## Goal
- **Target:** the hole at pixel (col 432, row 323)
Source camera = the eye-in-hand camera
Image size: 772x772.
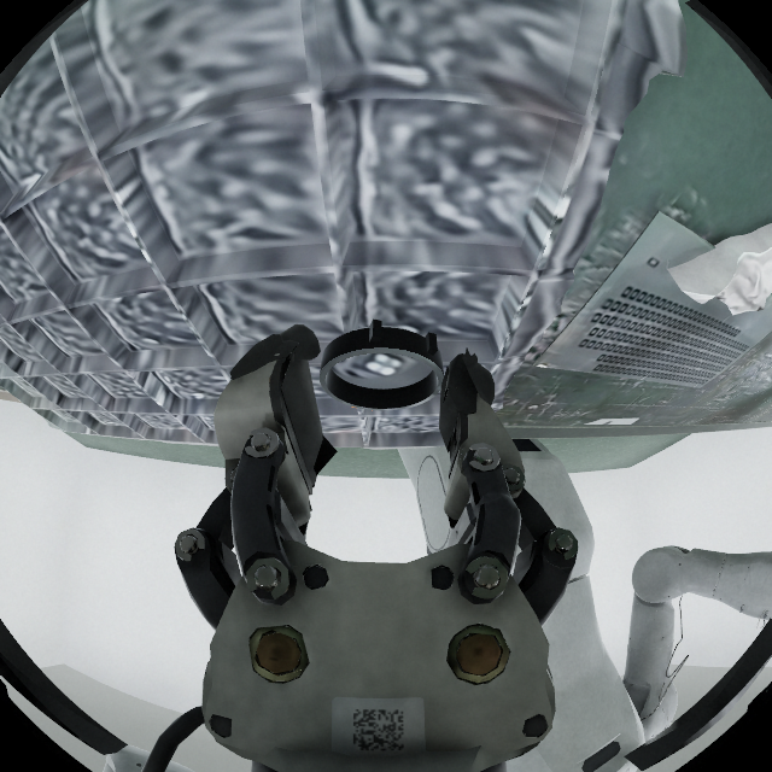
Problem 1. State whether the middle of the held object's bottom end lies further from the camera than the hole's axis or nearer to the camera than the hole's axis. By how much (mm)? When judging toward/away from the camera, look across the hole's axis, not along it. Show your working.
Leading end at (382, 358), hole at (432, 323)
Gap along the axis ≈ 12.2 mm
Pushed straight in, it lands at (382, 334)
Its miss has a component of 8.1 px further from the camera
Scale that way ≈ 1.55 px/mm
Offset = 8.1 / 1.55 = 5.2 mm
Answer: 5.2 mm further
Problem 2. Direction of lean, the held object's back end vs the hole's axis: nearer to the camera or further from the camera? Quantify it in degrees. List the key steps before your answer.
If it were straight, the held object would be seen about 56° from end-on
It's seen about 56° from end-on
Its back end leans 56 - 56 = 0°
Answer: 0°
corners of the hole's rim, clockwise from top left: (342, 272), (530, 276), (494, 361), (355, 362)
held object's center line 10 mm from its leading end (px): (381, 380)
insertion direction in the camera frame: [-0.01, -0.87, 0.50]
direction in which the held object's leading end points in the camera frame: [0.01, -0.88, 0.48]
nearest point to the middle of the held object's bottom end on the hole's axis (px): (435, 347)
